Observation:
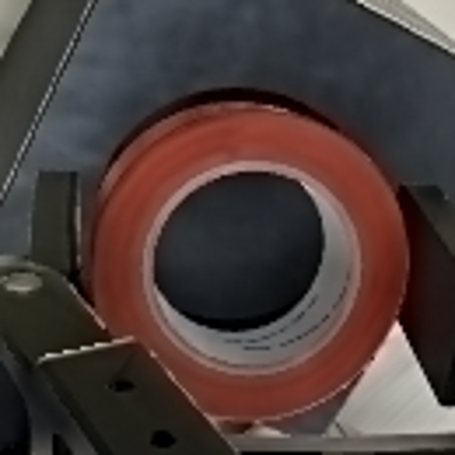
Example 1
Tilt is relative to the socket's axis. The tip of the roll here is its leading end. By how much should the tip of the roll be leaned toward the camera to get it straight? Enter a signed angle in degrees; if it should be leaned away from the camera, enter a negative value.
9°

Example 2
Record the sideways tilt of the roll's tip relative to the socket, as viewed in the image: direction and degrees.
Left, 6°
